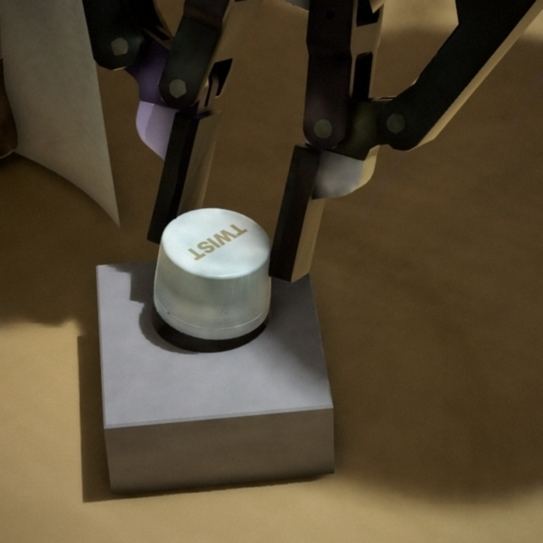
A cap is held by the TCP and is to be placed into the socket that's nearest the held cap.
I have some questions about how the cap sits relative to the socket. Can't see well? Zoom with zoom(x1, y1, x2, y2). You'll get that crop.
zoom(110, 160, 360, 410)
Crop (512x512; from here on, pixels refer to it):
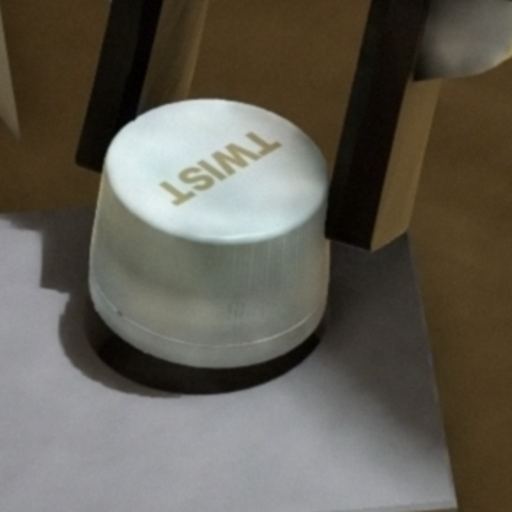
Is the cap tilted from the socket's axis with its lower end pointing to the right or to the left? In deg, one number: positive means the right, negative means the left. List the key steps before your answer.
Lower end at [208, 286]
20 mm back along its center line: [219, 176]
If it were straight, that would be at [200, 174]
The difference has a component of 18.5 px to the right
At about 7.59 px/mm, that's 18.5 / 7.59 = 2.4 mm
Its top leans asin(2.4 / 20) = 7° that way, so its lower end points to the left
Answer: -7
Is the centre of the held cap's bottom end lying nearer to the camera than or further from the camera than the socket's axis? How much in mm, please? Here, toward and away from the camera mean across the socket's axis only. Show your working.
Lower end at [208, 286], socket at [206, 312]
Gap along the axis ≈ 4.0 mm
Pushed straight in, it lands at [209, 308]
Its miss has a component of 3.4 px further from the camera
Scale that way ≈ 4.91 px/mm
Offset = 3.4 / 4.91 = 0.7 mm
Answer: 0.7 mm further
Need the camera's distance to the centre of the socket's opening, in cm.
56.6 cm
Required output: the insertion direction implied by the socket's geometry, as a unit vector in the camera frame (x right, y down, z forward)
[0.03, 0.76, 0.65]
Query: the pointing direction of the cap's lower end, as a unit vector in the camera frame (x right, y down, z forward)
[-0.09, 0.74, 0.66]
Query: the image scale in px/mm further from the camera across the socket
4.9
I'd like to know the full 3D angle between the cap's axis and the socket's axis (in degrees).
7
